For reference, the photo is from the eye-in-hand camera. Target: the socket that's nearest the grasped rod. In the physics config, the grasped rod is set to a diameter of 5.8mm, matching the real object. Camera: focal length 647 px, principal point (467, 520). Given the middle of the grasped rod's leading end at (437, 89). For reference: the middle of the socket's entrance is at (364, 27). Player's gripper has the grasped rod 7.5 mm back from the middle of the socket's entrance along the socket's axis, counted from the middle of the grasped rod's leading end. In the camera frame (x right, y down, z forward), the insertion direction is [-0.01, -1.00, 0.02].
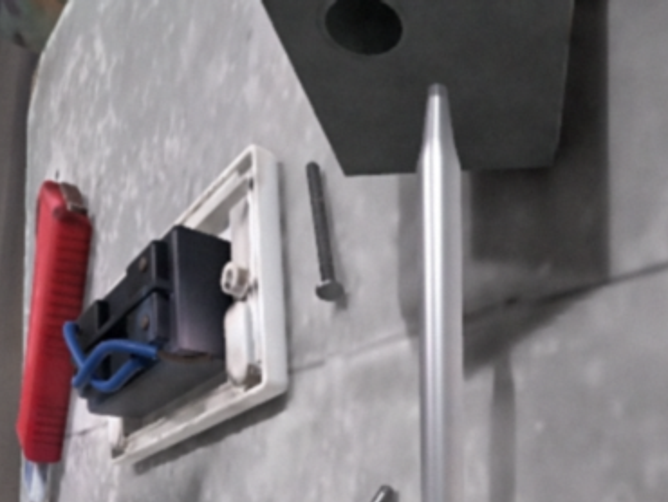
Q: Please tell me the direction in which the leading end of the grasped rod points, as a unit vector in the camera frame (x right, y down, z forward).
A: [-0.01, -1.00, -0.05]
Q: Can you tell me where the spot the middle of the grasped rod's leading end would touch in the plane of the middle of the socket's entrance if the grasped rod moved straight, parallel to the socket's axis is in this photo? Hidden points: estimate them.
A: (437, 32)
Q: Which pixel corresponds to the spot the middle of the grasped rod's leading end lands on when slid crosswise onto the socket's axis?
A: (364, 84)
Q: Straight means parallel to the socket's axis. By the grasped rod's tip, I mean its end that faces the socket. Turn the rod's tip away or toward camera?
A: away
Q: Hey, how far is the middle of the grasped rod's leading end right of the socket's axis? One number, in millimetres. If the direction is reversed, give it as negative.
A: +9
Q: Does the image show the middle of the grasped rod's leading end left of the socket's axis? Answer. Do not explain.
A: no
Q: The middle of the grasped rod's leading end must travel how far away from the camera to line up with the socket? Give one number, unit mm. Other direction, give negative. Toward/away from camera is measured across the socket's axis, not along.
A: 0
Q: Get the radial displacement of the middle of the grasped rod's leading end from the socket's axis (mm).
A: 9 mm
